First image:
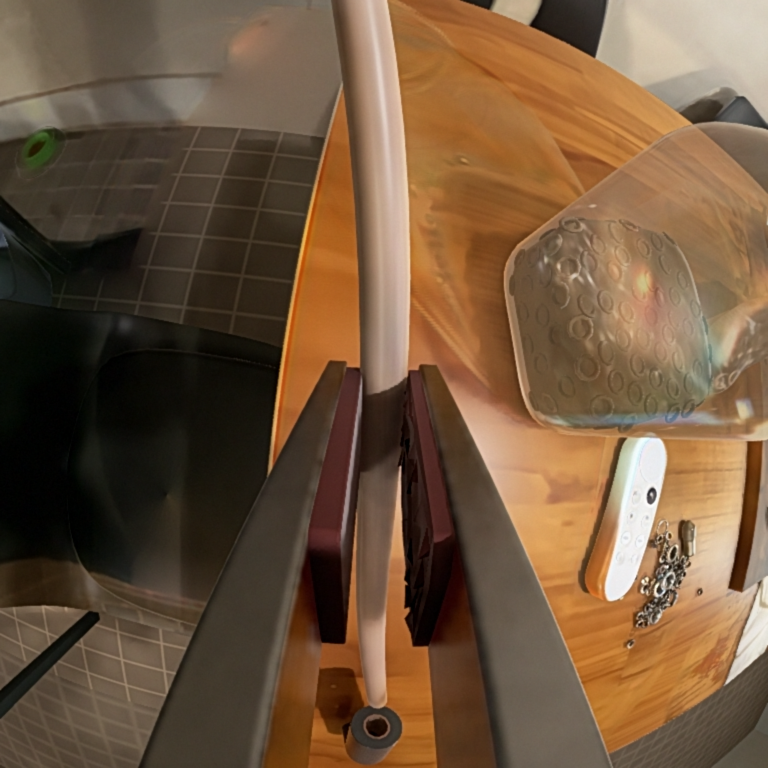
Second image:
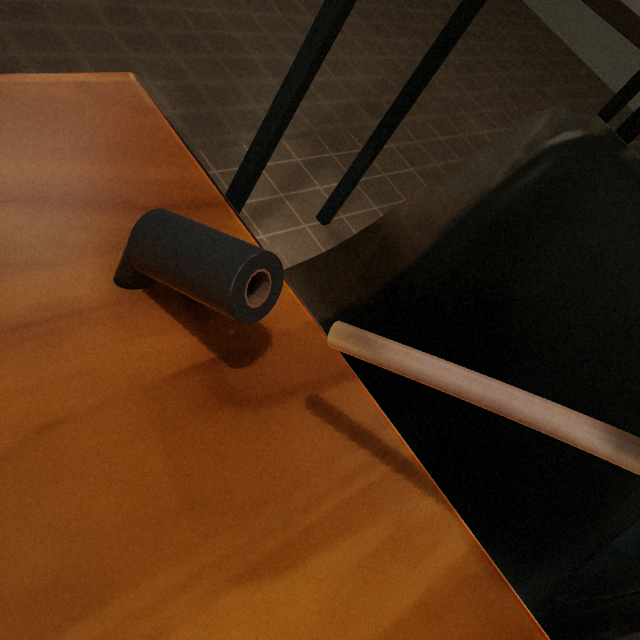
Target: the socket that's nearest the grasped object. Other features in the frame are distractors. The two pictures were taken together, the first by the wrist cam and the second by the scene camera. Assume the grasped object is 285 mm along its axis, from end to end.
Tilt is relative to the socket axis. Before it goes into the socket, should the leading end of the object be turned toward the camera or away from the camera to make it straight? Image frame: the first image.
toward
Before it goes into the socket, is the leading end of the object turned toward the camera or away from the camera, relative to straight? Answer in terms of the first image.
away
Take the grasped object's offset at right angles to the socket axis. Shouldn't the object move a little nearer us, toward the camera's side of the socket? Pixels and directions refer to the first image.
Yes
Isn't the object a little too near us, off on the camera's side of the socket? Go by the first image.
No
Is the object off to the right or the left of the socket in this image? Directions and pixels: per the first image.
The left
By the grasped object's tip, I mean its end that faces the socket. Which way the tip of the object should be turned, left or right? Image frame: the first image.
It should be turned to the left.
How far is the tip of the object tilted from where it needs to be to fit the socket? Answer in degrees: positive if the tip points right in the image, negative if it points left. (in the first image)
+7°
